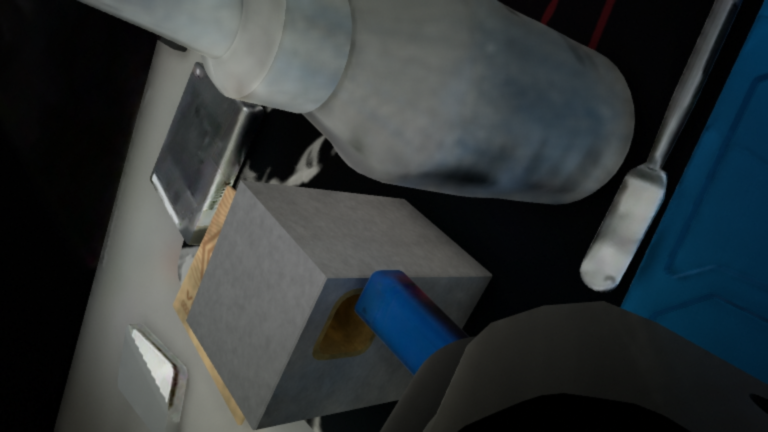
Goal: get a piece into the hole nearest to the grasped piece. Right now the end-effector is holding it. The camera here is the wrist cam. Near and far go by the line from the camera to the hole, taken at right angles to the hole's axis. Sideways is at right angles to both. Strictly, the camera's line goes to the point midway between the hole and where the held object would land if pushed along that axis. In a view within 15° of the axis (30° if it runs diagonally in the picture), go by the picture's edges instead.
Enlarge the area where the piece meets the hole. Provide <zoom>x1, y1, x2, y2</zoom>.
<zoom>220, 162, 490, 432</zoom>
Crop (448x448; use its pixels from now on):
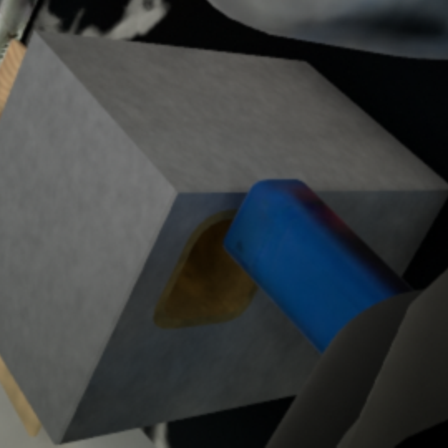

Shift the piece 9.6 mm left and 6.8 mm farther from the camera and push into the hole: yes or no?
Yes. It's already straight, so go ahead.

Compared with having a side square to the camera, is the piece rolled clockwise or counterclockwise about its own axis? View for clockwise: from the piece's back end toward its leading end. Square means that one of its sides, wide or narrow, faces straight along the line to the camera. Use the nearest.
Counterclockwise

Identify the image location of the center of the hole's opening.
(223, 268)

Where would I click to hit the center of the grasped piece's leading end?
(256, 209)

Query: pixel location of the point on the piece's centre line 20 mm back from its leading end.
(340, 295)

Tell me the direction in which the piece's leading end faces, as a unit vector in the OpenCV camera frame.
[-0.58, -0.52, 0.63]

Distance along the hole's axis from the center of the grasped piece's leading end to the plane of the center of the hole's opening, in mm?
0.7 mm

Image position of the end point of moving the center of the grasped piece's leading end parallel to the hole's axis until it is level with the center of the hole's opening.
(253, 206)

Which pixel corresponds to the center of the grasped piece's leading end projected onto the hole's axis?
(226, 271)
